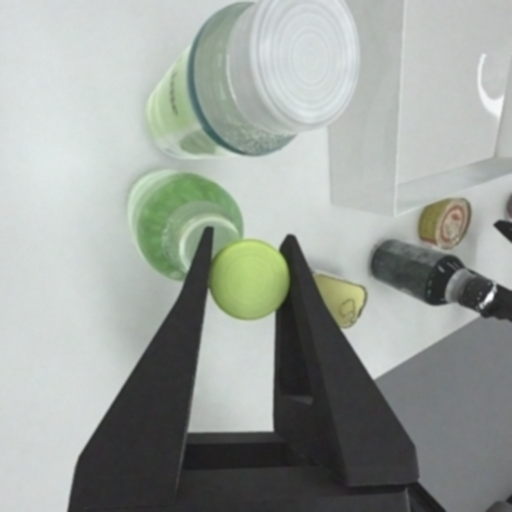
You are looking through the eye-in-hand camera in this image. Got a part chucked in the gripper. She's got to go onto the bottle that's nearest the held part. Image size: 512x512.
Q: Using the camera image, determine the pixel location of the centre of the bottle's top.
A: (218, 254)
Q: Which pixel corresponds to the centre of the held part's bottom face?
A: (246, 277)
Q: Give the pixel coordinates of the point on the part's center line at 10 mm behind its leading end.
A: (249, 279)
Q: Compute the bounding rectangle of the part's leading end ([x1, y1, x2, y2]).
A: [208, 239, 283, 315]
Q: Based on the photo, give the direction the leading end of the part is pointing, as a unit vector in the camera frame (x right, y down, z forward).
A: [-0.15, -0.01, 0.99]
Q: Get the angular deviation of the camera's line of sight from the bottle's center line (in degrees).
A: 25.9
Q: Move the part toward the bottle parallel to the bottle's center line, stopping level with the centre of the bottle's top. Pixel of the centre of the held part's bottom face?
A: (229, 262)
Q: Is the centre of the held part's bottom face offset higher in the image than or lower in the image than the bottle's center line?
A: Lower
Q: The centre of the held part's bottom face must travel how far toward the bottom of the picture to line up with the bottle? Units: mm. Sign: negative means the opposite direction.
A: -4.3
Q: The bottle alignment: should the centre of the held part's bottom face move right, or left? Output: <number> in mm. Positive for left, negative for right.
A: 4.8
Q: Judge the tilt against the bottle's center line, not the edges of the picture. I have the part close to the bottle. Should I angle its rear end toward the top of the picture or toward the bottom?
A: Bottom
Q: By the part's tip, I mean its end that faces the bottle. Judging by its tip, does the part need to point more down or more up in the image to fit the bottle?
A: up
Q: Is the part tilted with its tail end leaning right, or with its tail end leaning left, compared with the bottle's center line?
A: Left
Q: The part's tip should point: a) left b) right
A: a
